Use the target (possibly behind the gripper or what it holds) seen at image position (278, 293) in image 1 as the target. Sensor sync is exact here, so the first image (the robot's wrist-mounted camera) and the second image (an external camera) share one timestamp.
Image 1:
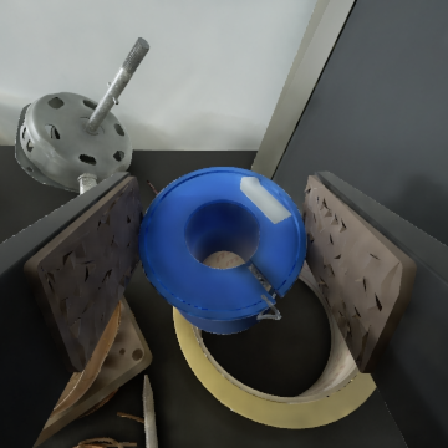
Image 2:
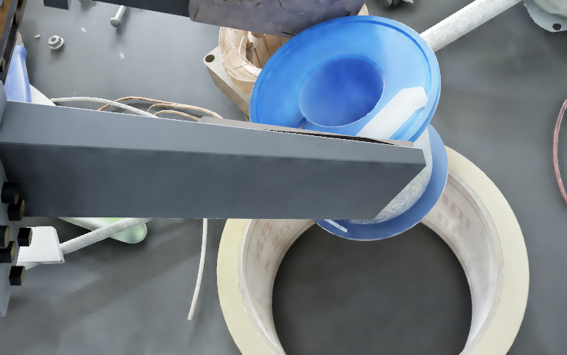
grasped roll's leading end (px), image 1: x=223, y=274
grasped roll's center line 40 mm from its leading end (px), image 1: x=222, y=237
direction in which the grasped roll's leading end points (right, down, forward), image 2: [0.32, 0.46, 0.83]
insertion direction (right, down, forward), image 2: [0.18, 0.49, 0.85]
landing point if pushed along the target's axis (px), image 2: x=369, y=182
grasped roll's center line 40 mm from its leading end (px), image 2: x=342, y=98
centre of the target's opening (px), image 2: x=363, y=252
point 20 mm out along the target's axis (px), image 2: x=360, y=227
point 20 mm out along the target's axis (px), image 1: x=286, y=275
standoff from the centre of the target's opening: 0.8 cm
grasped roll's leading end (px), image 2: x=369, y=170

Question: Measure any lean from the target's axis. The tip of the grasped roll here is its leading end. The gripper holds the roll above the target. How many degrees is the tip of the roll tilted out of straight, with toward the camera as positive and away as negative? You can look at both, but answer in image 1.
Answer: -8°

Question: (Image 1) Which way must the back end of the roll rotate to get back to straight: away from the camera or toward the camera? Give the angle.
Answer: Away from the camera, 8°

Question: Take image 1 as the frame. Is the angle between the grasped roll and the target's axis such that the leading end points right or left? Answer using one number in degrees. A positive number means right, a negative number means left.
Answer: -2
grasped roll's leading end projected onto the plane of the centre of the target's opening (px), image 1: x=224, y=281
